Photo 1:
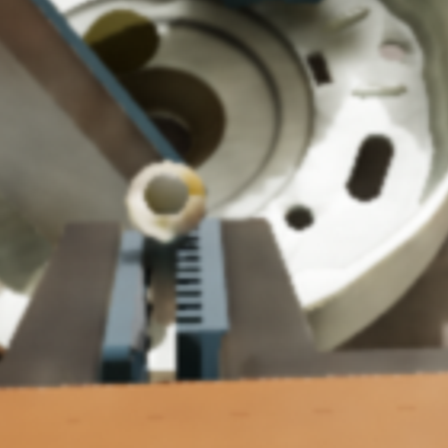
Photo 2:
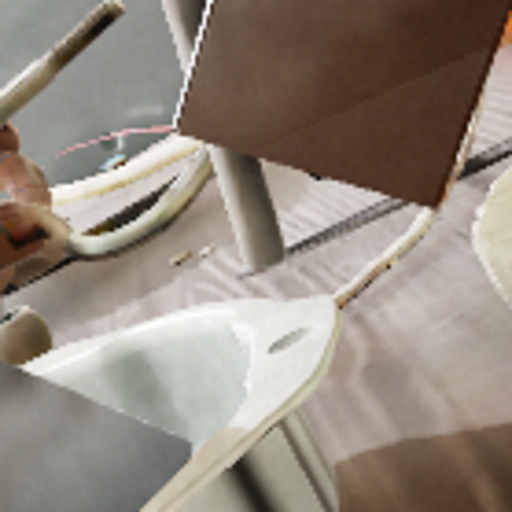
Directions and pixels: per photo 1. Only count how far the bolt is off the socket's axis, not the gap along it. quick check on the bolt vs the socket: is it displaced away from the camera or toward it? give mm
toward the camera, 1.6 mm
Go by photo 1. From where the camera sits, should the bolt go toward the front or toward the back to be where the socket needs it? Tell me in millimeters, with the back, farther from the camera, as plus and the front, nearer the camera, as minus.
+1.6 mm
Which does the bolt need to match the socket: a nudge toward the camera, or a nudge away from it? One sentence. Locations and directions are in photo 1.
It needs a nudge away from the camera.
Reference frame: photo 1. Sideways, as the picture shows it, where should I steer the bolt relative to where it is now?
Further left
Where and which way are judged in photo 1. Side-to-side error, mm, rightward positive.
2.6 mm
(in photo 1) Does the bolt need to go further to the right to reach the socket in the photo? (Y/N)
N
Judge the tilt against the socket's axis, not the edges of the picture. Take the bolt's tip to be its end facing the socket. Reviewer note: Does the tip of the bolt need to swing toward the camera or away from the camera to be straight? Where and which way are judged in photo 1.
The tip needs to swing 12° toward the camera.
